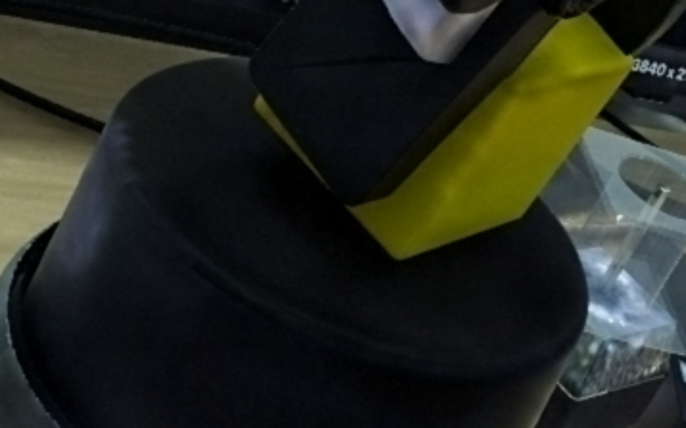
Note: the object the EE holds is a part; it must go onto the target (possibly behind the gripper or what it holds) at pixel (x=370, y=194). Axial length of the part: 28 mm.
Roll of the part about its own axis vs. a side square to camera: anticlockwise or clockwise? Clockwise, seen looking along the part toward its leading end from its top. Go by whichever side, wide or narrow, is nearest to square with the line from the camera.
clockwise
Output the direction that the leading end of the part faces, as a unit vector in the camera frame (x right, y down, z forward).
[-0.57, 0.67, 0.48]
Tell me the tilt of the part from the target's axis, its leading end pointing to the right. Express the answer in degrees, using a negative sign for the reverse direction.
-7
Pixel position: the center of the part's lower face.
(390, 166)
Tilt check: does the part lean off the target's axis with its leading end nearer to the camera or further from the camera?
further
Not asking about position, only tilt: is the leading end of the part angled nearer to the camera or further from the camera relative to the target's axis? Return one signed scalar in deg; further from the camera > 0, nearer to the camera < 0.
5
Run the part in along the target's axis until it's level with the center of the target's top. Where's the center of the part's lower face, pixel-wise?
(375, 196)
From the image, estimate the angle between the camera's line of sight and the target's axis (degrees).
60
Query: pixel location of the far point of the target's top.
(418, 99)
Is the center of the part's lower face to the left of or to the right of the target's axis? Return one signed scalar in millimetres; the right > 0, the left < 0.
0.7
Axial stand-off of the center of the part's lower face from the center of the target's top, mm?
4.9 mm
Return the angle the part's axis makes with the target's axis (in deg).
8
